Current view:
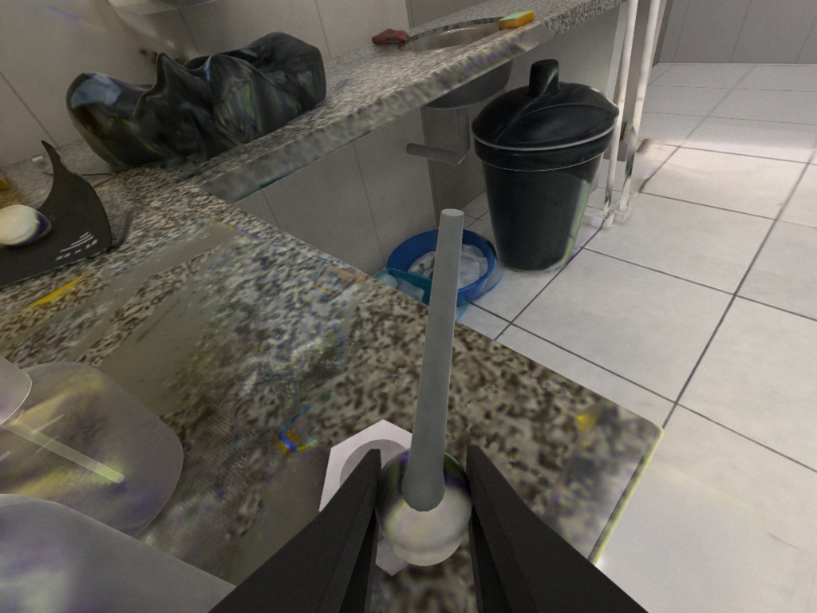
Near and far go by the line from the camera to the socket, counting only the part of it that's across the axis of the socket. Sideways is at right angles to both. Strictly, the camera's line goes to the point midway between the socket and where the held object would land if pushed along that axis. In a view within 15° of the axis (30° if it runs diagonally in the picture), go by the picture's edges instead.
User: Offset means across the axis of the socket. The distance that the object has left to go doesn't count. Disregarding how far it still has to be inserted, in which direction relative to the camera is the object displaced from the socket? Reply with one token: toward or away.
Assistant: toward

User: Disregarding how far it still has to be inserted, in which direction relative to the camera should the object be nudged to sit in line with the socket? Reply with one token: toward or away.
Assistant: away

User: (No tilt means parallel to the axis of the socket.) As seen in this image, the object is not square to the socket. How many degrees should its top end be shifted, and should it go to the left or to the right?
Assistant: 5.2 degrees, to the left

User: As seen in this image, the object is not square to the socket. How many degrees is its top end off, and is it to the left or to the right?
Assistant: 5.2 degrees, to the right

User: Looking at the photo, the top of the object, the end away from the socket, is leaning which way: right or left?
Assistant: right

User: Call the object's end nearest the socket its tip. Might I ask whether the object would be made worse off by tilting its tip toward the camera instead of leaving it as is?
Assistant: No

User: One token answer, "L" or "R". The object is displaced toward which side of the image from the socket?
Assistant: R

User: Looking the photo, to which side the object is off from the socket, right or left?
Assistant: Right
